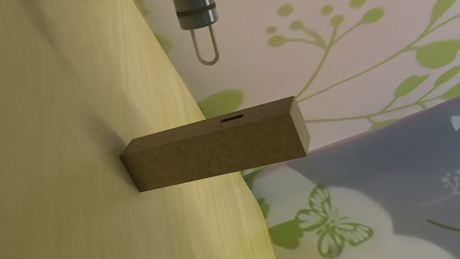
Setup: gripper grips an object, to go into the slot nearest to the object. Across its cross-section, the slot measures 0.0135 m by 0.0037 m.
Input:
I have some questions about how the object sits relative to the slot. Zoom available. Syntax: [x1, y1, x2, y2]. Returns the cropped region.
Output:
[120, 0, 310, 190]
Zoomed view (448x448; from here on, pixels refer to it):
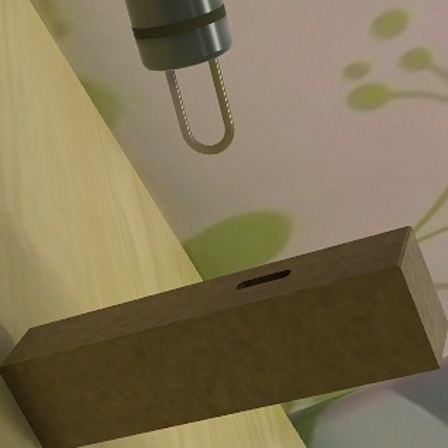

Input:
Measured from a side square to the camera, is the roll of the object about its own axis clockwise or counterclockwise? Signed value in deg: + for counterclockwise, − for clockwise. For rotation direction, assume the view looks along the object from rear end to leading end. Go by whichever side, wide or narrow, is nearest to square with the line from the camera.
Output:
-21
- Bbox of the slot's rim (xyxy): [235, 269, 291, 289]
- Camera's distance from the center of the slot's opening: 25.2 cm
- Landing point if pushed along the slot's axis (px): [267, 275]

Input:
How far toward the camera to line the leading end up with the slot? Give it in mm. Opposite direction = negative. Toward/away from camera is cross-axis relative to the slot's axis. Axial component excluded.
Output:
1
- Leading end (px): [214, 154]
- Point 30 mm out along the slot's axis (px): [209, 158]
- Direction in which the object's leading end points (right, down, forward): [0.23, 0.89, 0.39]

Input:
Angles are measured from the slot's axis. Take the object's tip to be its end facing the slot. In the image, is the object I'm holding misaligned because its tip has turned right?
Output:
No

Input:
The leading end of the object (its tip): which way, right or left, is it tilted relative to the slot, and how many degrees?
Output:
Left, 9°
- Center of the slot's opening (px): [263, 279]
